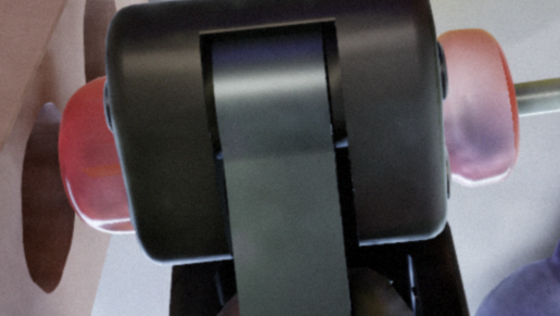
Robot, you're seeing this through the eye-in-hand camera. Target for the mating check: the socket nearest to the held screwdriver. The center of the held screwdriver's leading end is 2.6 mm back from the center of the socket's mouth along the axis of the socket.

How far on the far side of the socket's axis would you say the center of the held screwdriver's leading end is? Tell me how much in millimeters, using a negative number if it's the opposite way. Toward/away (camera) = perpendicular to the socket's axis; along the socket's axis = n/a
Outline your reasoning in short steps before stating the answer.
Leading end at (67, 160), socket at (50, 196)
Gap along the axis ≈ 2.6 mm
Pushed straight in, it lands at (53, 160)
Its miss has a component of 2.0 px away from the camera
Scale that way ≈ 1.59 px/mm
Offset = 2.0 / 1.59 = 1.3 mm
Answer: +1.3

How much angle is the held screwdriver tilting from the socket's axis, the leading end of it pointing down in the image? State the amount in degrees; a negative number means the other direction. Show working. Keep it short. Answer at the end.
Leading end at (67, 160)
50 mm back along its center line: (335, 124)
If it were straight, that would be at (338, 152)
The difference has a component of 28.8 px up in the image
At about 5.52 px/mm, that's 28.8 / 5.52 = 5.2 mm
Its rear end leans asin(5.2 / 50) = 6° that way, so its leading end points down in the image
Answer: +6

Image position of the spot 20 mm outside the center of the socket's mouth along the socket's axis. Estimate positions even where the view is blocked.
(159, 194)

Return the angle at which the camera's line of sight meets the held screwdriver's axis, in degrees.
74

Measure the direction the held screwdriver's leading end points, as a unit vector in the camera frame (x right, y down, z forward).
[-0.99, 0.14, 0.03]

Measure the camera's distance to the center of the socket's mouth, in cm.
19.4 cm
